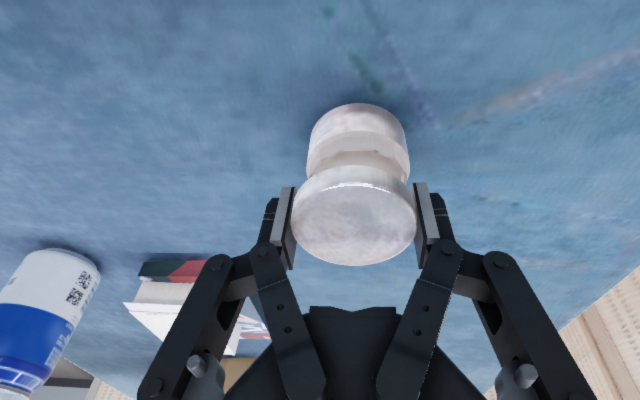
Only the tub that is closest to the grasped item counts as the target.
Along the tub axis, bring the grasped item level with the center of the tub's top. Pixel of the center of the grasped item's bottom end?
(353, 181)
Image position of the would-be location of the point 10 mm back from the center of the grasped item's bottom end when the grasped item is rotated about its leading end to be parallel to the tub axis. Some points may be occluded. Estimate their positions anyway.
(353, 226)
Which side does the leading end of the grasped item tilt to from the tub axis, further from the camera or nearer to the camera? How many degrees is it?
further, 3.3°
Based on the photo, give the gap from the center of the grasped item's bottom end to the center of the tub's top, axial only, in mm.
20.0 mm
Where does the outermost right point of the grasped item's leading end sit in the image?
(414, 210)
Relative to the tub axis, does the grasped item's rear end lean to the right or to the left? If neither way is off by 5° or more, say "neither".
neither
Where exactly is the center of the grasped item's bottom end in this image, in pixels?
(353, 210)
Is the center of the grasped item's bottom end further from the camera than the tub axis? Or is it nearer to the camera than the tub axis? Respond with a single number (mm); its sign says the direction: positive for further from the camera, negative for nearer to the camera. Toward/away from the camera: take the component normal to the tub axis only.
-3.2
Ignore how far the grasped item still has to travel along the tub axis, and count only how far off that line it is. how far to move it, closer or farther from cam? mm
farther, 3.2 mm
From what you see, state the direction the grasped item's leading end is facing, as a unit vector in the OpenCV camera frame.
[0.07, -0.70, 0.71]
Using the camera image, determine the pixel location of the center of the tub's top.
(357, 185)
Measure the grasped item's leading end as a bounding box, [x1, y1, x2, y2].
[293, 163, 414, 247]
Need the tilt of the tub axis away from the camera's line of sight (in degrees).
45.7°
